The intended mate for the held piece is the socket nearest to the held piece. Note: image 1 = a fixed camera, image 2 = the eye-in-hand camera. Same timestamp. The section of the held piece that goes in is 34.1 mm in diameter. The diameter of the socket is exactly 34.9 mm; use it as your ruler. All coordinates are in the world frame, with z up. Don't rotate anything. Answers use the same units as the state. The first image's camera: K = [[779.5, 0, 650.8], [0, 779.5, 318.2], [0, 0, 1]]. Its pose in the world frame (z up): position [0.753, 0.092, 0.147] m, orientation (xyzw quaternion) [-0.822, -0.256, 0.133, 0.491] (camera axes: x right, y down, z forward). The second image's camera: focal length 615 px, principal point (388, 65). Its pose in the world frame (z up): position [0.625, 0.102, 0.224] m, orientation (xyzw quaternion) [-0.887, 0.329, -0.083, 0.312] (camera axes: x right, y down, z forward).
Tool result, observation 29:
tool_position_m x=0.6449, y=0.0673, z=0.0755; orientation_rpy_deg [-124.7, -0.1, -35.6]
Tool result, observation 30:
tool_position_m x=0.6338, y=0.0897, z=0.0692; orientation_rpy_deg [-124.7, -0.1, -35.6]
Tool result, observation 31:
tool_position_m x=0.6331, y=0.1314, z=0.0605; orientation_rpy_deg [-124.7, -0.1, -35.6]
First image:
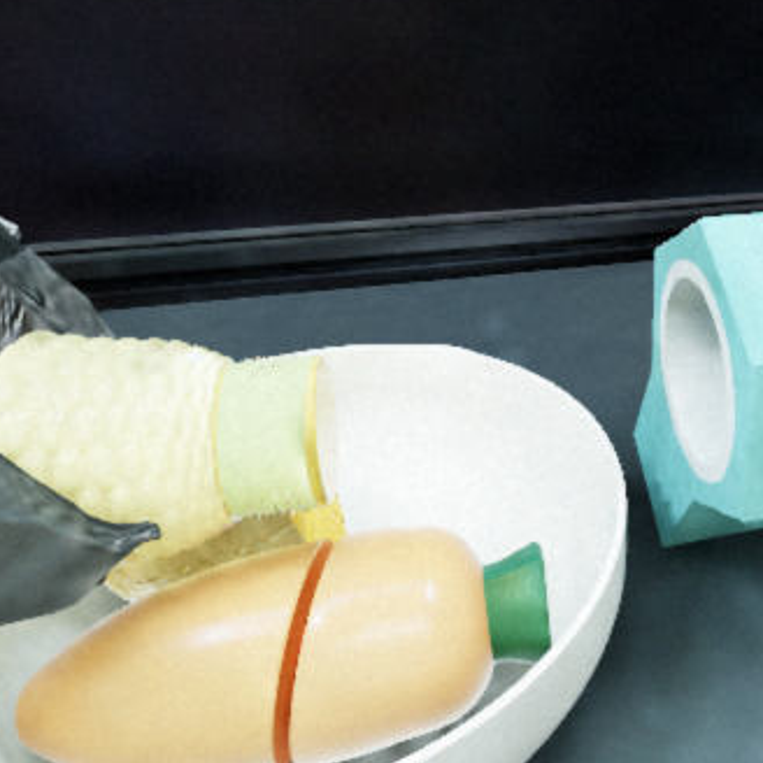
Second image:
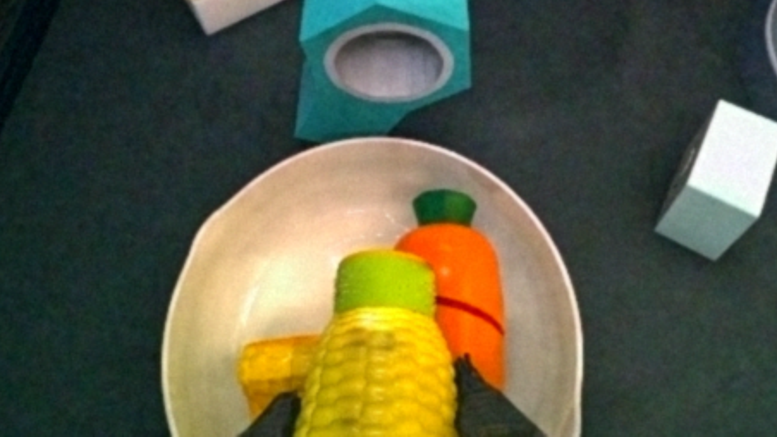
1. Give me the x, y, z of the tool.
x=0.6331, y=0.1314, z=0.0605

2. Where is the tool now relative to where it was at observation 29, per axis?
x=-0.0118, y=0.0641, z=-0.0150

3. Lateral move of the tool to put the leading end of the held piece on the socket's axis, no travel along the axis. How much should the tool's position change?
x=0.0004, y=-0.0003, z=0.0025
